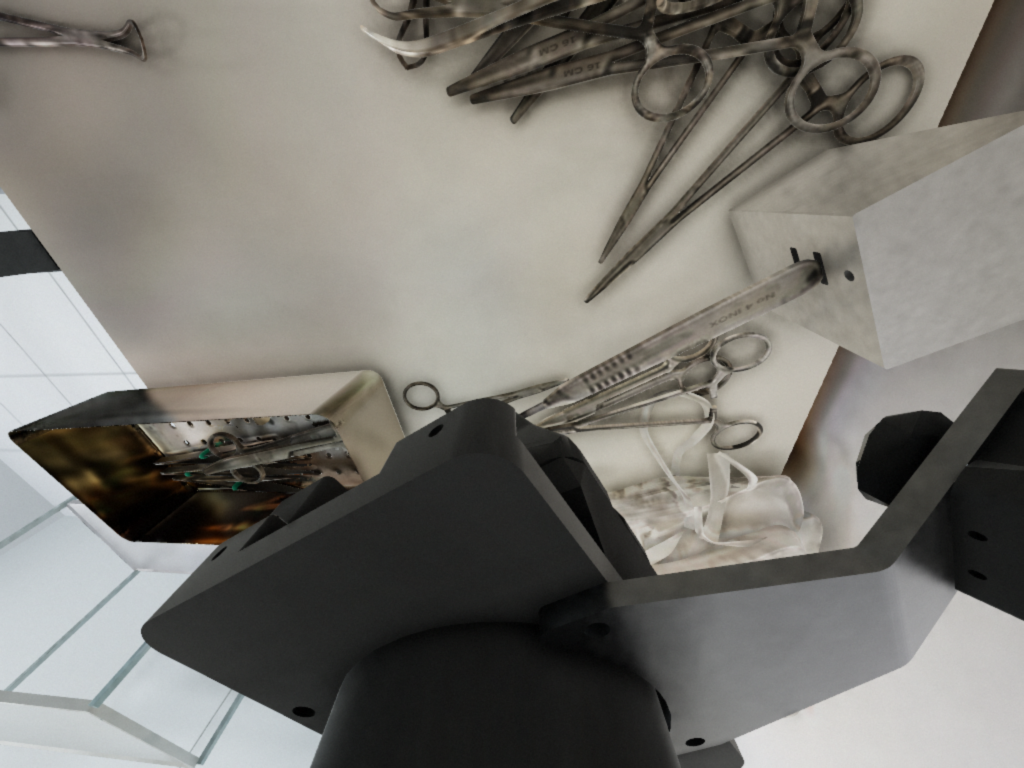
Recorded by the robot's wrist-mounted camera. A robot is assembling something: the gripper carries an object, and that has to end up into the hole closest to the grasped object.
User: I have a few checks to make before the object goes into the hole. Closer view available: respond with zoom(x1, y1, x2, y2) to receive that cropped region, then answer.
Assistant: zoom(680, 210, 850, 380)
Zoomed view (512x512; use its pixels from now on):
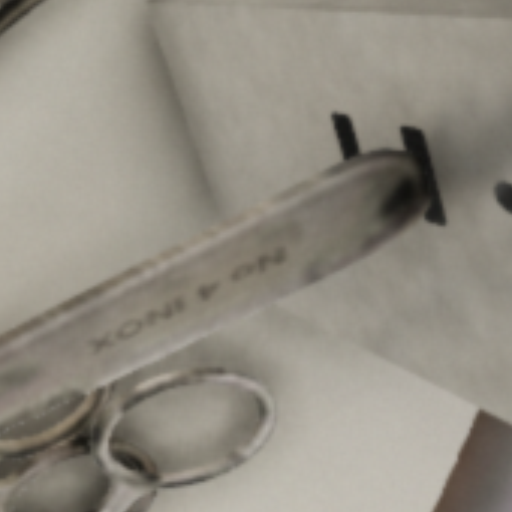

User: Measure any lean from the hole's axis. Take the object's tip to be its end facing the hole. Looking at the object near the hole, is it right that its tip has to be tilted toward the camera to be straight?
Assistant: Yes

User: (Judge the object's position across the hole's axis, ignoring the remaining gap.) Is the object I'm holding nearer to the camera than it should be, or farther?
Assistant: It's nearer than it should be.

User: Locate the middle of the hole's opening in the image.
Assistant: (423, 176)

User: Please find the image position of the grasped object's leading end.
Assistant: (421, 177)

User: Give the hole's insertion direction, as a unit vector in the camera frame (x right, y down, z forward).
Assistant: [0.81, -0.44, -0.37]

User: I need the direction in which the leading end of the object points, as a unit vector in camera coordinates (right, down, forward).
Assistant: [0.85, -0.45, -0.29]

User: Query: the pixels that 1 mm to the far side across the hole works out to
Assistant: 4.9

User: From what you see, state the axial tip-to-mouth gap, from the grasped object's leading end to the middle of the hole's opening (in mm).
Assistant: 1

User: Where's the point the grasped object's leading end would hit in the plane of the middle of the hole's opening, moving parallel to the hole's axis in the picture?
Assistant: (433, 171)

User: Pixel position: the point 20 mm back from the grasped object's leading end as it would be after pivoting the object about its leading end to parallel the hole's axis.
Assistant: (231, 270)
